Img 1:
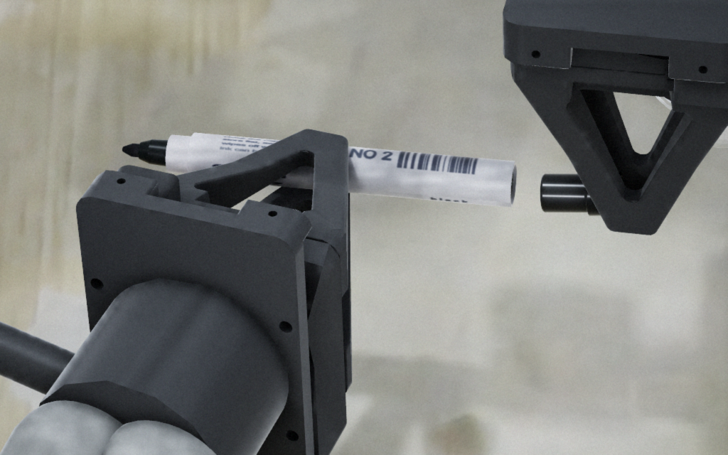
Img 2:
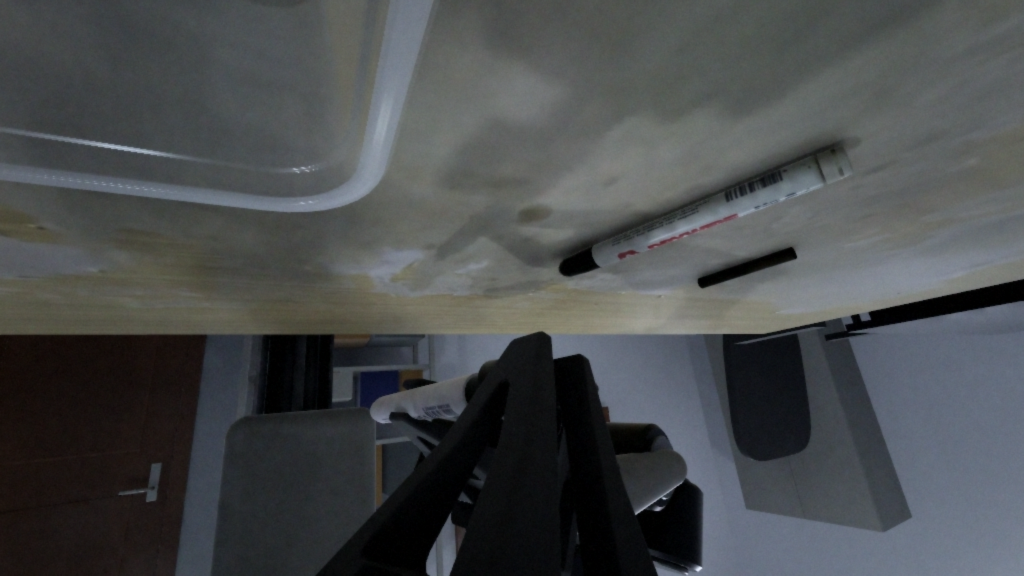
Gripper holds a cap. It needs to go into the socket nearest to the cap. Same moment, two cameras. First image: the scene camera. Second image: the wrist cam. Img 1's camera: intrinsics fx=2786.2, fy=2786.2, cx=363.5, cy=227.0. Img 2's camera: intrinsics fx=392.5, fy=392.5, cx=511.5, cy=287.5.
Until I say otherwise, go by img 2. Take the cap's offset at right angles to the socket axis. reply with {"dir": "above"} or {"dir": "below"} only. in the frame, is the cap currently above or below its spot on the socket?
{"dir": "above"}
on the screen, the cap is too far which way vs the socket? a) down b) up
b
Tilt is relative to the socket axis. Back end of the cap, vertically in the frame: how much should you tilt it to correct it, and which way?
6°, up
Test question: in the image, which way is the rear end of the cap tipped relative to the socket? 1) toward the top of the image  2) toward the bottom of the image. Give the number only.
2
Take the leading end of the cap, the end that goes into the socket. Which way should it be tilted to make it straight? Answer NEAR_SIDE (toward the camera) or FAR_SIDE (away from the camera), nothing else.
NEAR_SIDE
